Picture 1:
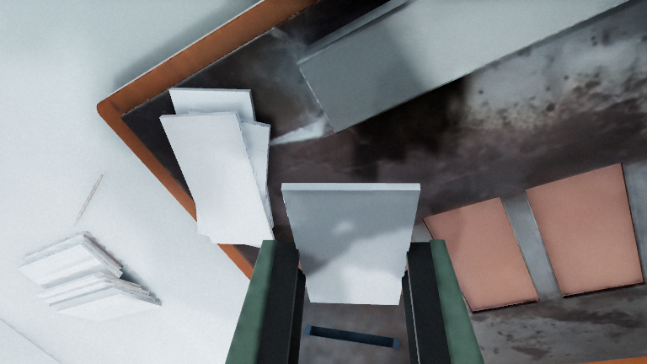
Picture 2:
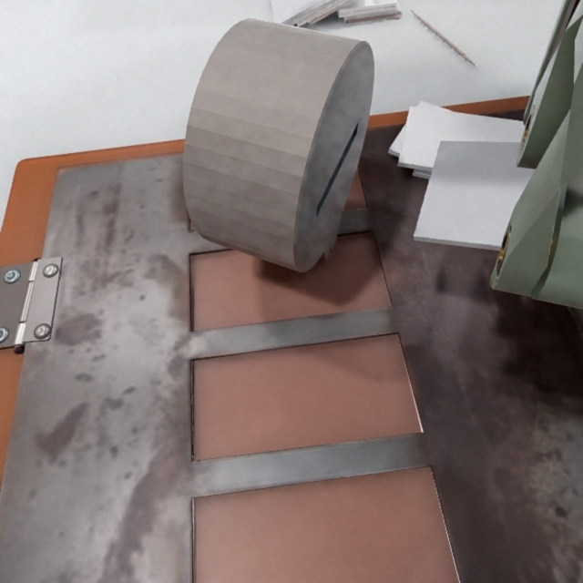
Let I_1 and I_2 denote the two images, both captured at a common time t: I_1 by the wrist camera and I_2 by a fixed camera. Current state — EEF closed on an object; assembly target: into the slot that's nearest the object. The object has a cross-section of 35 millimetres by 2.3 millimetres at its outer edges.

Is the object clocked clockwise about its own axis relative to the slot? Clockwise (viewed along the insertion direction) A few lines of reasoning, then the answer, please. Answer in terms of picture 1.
Across its leading end, its midline runs from (310, 299) to (398, 302)
Matched to the slot, that would run from (311, 295) to (398, 306)
So it's rolled about 6° counterclockwise
Answer: no

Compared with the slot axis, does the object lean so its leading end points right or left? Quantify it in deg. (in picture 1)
2 degrees right

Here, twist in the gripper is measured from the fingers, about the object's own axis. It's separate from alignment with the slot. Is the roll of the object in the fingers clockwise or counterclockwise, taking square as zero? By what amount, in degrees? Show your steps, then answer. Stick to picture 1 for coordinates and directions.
Across its leading end, its midline runs from (310, 299) to (398, 302)
Square in the fingers, that would run from (310, 300) to (398, 301)
So it's rolled about 1° clockwise
Answer: 1 degree clockwise

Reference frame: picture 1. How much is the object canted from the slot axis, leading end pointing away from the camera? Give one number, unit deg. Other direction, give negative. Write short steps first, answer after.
If it were straight, the object would be seen about 36° from end-on
It's seen about 22° from end-on
Its back end leans 36 - 22 = 14° closer to the camera, so its leading end points farther from the camera
Answer: 14

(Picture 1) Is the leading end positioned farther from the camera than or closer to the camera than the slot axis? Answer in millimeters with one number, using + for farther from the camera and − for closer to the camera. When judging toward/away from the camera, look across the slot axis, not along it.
-1.7

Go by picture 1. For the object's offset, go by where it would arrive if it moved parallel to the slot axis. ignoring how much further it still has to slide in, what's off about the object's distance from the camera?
it's too close

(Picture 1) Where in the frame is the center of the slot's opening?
(351, 336)

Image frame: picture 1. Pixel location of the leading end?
(354, 301)

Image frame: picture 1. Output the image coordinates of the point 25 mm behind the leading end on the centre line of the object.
(353, 273)

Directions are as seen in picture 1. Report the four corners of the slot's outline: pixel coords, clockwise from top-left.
(311, 325), (393, 338), (393, 347), (309, 334)

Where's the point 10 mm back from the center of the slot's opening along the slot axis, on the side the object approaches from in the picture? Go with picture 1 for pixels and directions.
(352, 323)

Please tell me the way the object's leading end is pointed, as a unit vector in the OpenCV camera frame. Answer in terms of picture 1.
[0.07, 0.62, 0.78]

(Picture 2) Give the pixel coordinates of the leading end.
(427, 188)

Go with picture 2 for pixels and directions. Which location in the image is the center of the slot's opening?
(338, 167)

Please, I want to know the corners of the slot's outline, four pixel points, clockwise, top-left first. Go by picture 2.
(358, 121), (357, 132), (316, 217), (316, 207)

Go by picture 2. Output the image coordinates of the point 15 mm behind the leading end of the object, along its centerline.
(482, 192)

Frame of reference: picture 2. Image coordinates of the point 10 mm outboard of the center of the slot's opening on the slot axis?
(368, 176)

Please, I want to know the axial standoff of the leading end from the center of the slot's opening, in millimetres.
28.1

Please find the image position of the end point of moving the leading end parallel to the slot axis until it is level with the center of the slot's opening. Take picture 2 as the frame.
(338, 164)

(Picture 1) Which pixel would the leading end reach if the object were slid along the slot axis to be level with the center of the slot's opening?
(351, 340)
